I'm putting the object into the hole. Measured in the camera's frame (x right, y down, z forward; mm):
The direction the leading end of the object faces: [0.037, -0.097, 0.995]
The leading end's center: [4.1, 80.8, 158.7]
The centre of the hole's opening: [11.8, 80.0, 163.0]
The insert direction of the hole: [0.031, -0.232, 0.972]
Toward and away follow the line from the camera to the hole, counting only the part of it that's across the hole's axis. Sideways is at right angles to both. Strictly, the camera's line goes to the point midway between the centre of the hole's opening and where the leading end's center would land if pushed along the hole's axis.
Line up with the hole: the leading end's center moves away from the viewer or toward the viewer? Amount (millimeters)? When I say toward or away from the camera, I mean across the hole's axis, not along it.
Away, 0.5 mm

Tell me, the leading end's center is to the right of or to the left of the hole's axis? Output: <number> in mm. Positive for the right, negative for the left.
-7.6

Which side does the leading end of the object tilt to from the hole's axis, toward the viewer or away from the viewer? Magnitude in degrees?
Away, 8°
